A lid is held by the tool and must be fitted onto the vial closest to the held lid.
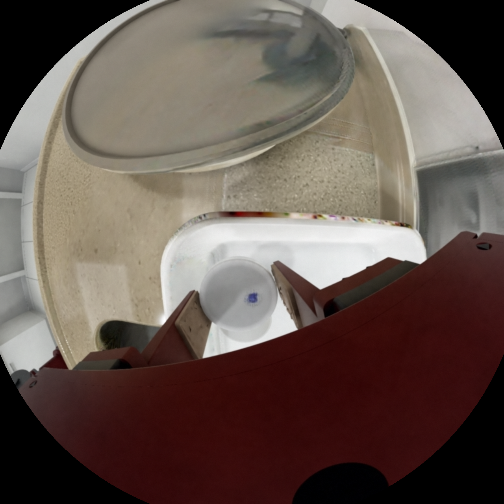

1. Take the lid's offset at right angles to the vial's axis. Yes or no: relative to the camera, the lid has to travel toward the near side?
No

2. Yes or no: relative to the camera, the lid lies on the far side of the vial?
No

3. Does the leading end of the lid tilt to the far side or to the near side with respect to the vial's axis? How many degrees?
0.4° to the far side
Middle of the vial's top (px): [244, 321]
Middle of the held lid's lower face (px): [238, 292]
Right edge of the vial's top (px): [272, 321]
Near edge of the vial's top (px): [245, 295]
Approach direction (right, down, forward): [-0.04, -0.14, 0.99]
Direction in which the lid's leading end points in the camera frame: [-0.05, -0.13, 0.99]
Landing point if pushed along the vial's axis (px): [239, 283]
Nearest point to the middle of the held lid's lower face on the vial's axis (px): [244, 334]
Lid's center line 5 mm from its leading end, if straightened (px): [238, 295]
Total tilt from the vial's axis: 0.5°
